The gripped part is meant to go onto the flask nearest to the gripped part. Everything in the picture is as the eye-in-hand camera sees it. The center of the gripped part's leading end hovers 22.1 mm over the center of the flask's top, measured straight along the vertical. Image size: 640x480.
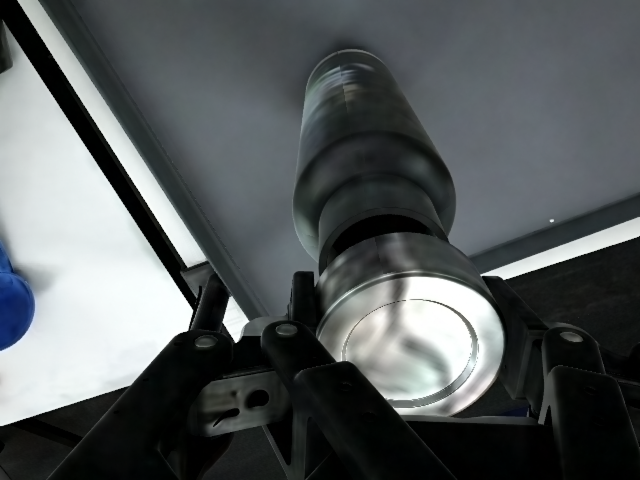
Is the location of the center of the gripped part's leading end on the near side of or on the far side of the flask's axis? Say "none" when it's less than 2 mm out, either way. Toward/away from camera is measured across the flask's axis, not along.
far side
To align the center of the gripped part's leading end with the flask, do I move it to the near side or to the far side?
near side
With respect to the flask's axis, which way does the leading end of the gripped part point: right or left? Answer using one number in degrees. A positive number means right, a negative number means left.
-2
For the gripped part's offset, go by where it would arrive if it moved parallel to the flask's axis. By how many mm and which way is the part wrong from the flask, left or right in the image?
0.8 mm right
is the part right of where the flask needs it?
yes
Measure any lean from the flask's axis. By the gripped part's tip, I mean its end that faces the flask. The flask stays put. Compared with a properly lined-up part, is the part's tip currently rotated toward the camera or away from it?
The tip is rotated 2° away from the camera.
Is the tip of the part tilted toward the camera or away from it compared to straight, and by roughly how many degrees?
Away from the camera, 2°
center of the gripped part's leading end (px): (397, 309)
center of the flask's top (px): (385, 267)
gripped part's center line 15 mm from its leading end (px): (404, 338)
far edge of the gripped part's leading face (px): (411, 375)
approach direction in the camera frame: [0.00, -0.49, 0.87]
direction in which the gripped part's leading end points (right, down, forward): [-0.02, -0.44, 0.90]
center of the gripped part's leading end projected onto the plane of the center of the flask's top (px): (388, 272)
